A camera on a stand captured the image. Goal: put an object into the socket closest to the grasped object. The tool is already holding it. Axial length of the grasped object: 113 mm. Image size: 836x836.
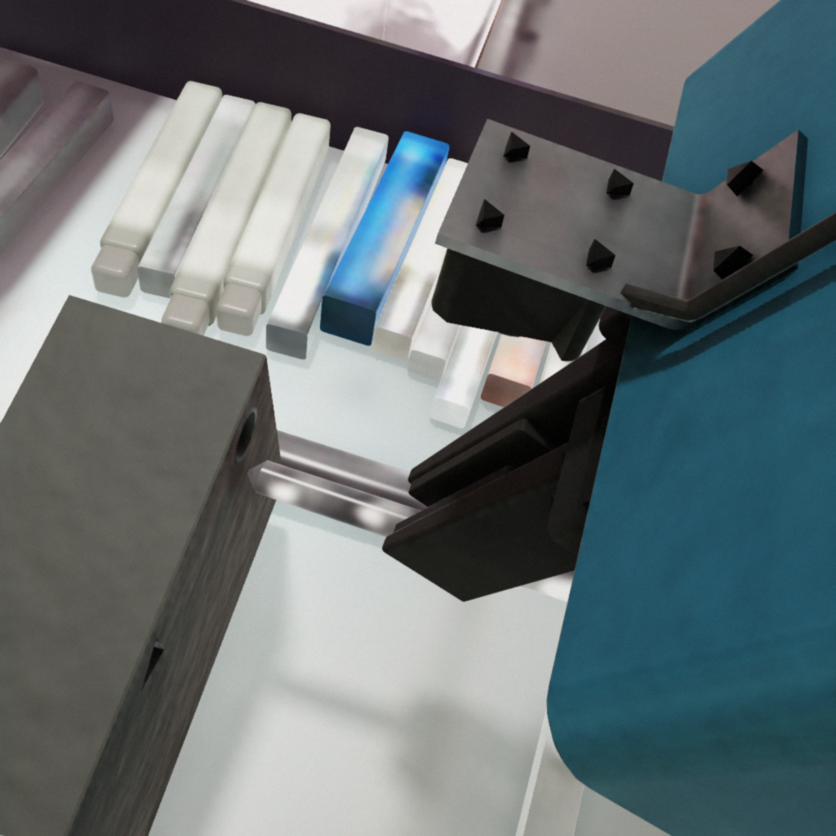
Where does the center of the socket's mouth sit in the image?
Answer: (245, 435)
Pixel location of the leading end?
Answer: (248, 471)
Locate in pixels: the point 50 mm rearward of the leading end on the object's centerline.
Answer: (454, 540)
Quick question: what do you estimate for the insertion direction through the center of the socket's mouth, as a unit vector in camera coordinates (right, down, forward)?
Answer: [-0.96, -0.29, 0.04]
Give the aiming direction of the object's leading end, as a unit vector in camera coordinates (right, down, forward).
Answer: [-0.95, -0.31, 0.06]
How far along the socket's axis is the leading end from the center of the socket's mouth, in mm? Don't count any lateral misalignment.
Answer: 2 mm
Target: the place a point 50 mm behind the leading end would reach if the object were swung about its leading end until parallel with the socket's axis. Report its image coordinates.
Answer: (455, 536)
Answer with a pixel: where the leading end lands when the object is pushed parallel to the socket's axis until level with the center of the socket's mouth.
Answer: (240, 469)
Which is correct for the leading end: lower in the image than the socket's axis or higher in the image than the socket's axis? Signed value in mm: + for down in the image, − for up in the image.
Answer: 8
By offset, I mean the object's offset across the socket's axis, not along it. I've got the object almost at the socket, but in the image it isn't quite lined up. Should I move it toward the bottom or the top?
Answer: top
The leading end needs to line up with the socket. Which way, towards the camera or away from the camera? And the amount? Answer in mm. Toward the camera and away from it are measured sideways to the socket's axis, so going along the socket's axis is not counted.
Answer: towards, 6 mm
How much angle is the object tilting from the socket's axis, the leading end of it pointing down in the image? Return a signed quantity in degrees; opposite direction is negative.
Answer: -1
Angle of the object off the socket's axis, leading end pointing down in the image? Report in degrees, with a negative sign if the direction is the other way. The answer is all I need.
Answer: -1
